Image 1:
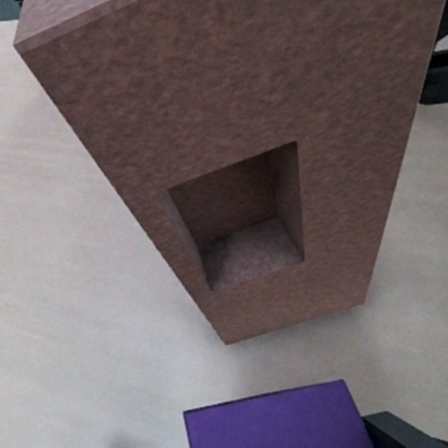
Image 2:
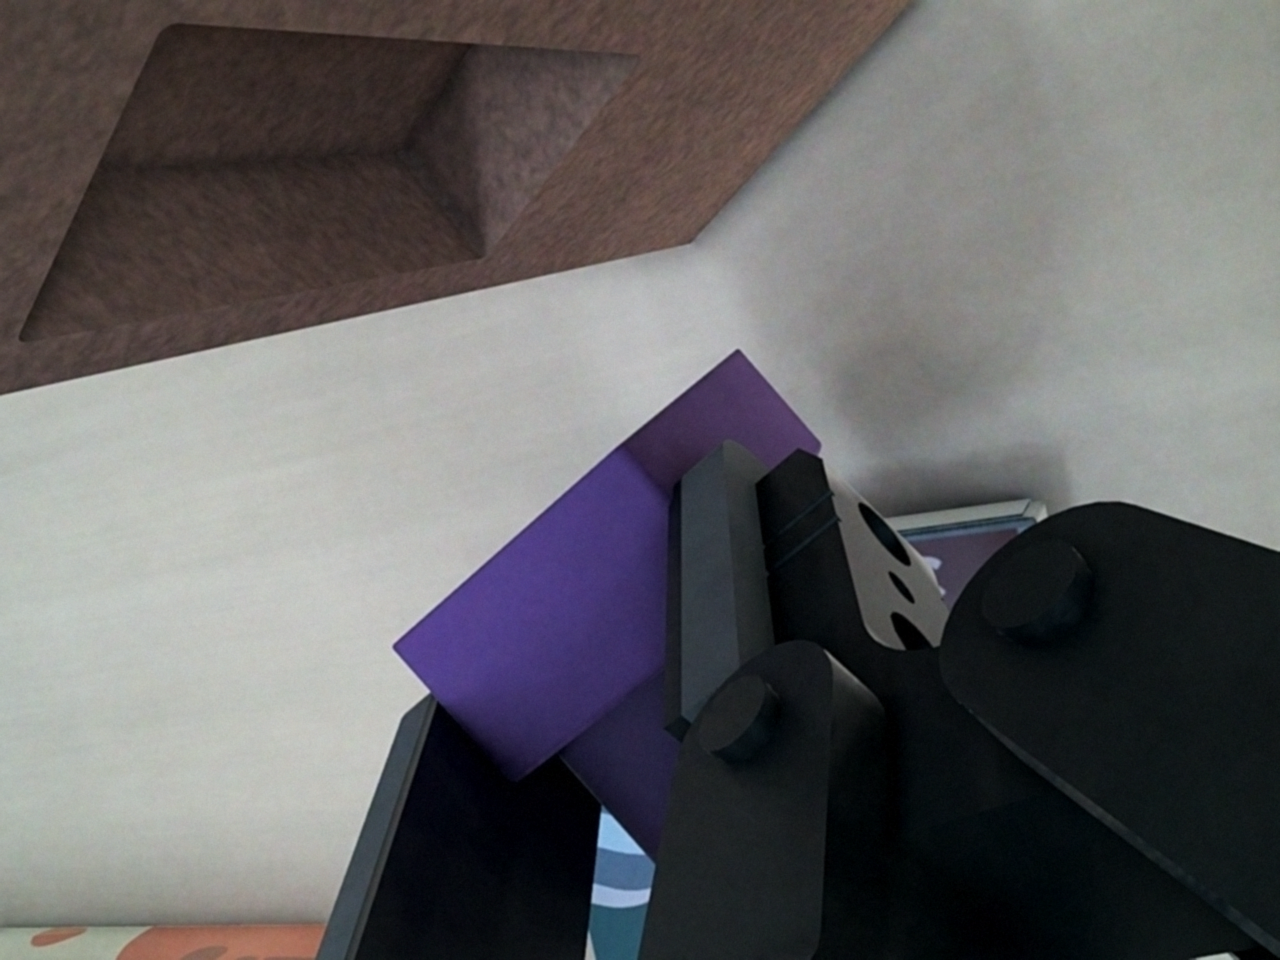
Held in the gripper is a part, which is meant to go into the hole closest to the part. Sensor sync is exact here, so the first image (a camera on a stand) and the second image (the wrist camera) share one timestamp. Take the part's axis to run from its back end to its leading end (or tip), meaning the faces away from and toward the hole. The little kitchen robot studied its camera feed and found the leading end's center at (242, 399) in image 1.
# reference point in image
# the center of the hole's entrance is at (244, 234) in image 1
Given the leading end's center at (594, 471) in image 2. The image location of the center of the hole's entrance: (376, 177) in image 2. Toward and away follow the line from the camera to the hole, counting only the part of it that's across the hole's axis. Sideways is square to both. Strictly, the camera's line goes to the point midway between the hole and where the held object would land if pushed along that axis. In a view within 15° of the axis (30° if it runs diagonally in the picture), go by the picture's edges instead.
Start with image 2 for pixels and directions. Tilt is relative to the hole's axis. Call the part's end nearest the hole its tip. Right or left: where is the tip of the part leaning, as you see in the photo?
left
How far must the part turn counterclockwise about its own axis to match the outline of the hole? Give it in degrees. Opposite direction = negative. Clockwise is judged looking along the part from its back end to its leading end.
13
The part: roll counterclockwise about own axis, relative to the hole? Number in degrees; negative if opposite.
-13
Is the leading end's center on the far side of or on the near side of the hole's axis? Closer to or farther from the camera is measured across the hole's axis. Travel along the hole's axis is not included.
Far side
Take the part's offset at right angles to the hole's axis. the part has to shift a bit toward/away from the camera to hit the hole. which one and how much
toward, 28 mm
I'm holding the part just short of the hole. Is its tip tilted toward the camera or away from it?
Toward the camera.
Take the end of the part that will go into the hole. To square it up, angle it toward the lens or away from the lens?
Away from the lens
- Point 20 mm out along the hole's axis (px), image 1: (278, 307)
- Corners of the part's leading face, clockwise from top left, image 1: (182, 411), (275, 391), (345, 378), (182, 413)
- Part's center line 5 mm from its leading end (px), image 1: (249, 424)
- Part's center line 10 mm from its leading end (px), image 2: (650, 535)
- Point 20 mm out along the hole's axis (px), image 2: (502, 334)
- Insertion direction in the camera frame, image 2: [-0.62, -0.77, 0.12]
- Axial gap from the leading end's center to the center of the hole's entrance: 0.031 m
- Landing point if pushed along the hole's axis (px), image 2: (433, 270)
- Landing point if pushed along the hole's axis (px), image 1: (204, 282)
